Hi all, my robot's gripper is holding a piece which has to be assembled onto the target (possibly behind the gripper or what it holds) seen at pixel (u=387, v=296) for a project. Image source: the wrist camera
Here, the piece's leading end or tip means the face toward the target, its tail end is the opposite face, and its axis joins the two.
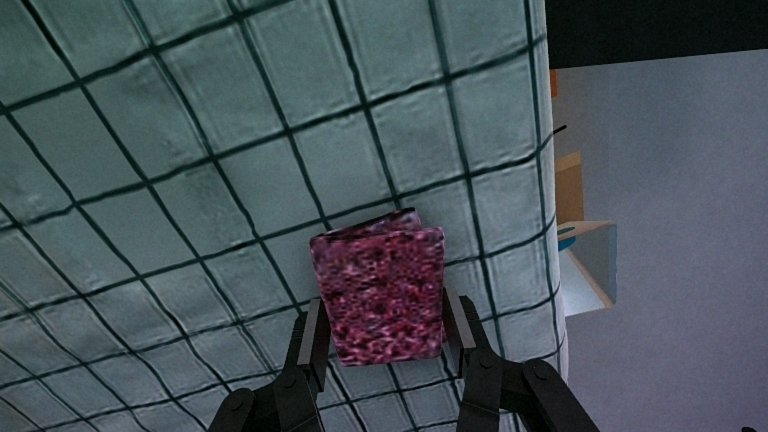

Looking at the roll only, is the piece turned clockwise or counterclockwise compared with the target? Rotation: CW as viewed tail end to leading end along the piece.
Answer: Clockwise

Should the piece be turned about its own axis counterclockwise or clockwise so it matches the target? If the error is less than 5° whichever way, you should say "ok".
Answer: Counterclockwise

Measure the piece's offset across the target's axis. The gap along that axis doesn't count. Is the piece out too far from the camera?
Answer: No

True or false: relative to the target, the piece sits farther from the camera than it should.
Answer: False

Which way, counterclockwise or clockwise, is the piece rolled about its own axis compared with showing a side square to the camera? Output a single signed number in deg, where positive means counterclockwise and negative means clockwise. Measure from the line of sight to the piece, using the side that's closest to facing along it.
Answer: 2

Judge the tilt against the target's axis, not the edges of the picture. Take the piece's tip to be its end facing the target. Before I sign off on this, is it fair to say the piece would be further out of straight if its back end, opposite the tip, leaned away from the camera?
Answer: Yes

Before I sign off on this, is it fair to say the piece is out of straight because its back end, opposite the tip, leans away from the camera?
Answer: Yes

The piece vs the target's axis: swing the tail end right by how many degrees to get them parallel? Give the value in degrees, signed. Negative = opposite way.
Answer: -1

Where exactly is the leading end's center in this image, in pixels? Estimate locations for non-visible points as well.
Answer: (384, 302)

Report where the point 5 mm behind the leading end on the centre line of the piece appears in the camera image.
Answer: (385, 310)

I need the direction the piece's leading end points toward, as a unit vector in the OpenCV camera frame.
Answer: [-0.05, -0.52, 0.85]

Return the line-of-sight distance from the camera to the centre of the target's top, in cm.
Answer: 17.7 cm

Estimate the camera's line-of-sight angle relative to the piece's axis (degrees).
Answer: 48

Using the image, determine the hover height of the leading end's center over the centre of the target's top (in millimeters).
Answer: 12.3

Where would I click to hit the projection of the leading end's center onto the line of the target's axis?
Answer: (387, 311)

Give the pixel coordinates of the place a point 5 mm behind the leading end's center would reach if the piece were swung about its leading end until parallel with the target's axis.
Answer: (384, 309)

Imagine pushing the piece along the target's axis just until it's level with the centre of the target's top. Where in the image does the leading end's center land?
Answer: (384, 288)

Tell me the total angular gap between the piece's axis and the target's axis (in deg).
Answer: 8
